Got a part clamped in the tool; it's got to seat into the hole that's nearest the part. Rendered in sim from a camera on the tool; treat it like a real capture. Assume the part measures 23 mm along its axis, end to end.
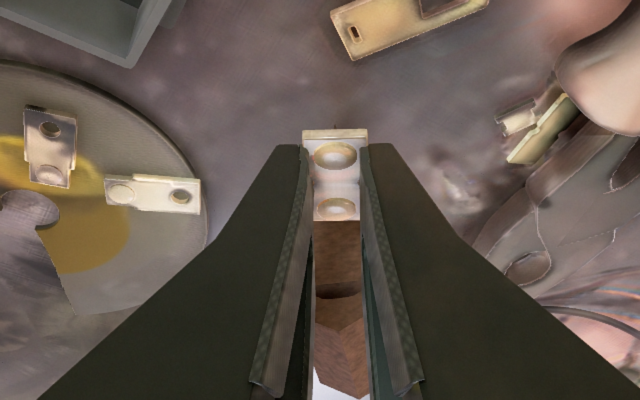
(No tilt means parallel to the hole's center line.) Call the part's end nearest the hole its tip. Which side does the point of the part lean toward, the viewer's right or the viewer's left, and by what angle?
The viewer's left, 7°
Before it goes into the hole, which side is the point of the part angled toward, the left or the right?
It's angled toward the left.
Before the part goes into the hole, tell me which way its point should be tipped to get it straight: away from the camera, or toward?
Toward
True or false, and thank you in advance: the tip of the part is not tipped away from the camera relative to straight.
False
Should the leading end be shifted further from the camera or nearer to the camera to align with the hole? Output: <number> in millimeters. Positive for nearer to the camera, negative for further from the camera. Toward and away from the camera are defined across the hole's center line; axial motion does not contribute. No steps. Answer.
-4.6
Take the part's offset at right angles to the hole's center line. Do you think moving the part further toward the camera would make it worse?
Yes
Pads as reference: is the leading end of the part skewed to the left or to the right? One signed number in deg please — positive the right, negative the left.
0
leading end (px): (336,219)
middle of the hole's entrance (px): (338,290)
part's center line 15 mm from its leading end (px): (335,169)
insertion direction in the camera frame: [0.19, 0.69, 0.70]
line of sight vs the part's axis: 32°
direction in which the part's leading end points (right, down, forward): [0.03, 0.55, 0.84]
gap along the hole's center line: 24.9 mm
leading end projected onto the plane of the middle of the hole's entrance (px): (358,303)
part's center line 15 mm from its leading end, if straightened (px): (320,156)
